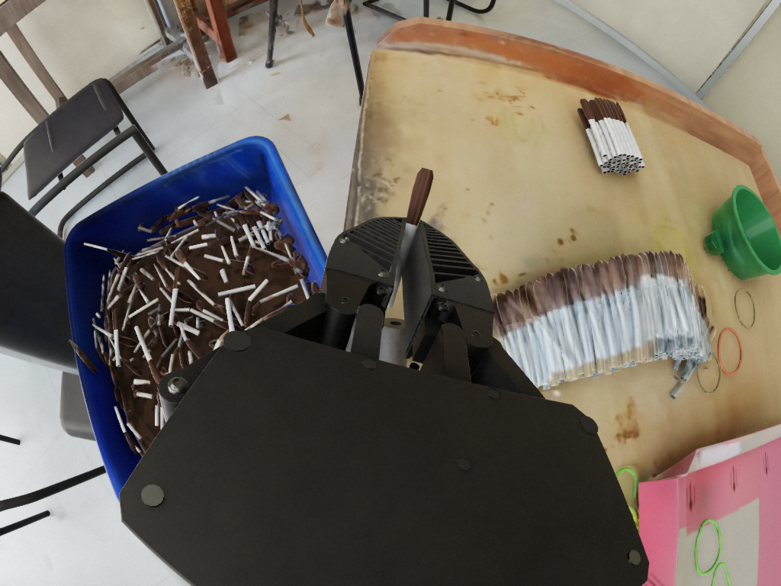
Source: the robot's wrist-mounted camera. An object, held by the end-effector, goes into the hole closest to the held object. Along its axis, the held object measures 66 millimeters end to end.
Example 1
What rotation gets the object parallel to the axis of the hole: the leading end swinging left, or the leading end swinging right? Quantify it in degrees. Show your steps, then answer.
Leading end at (387, 306)
50 mm back along its center line: (417, 202)
If it were straight, that would be at (400, 199)
The difference has a component of 17.1 px right
At about 2.23 px/mm, that's 17.1 / 2.23 = 7.7 mm
Its tail end leans asin(7.7 / 50) = 9° that way, so its leading end points left
Answer: right, 9°
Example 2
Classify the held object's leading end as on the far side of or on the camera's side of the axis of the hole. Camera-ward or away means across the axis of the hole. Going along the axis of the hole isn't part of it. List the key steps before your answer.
Leading end at (387, 306), hole at (395, 323)
Gap along the axis ≈ 9.1 mm
Pushed straight in, it lands at (385, 324)
Its miss has a component of 2.3 px towards the camera
Scale that way ≈ 0.65 px/mm
Offset = 2.3 / 0.65 = 3.5 mm
Answer: camera's side
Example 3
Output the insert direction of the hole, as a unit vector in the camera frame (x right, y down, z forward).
[-0.11, 0.96, 0.24]
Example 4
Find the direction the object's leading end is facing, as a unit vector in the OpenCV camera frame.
[-0.26, 0.93, 0.24]
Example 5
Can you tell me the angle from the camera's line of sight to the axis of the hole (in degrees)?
72°
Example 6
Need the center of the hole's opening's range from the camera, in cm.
18.3 cm
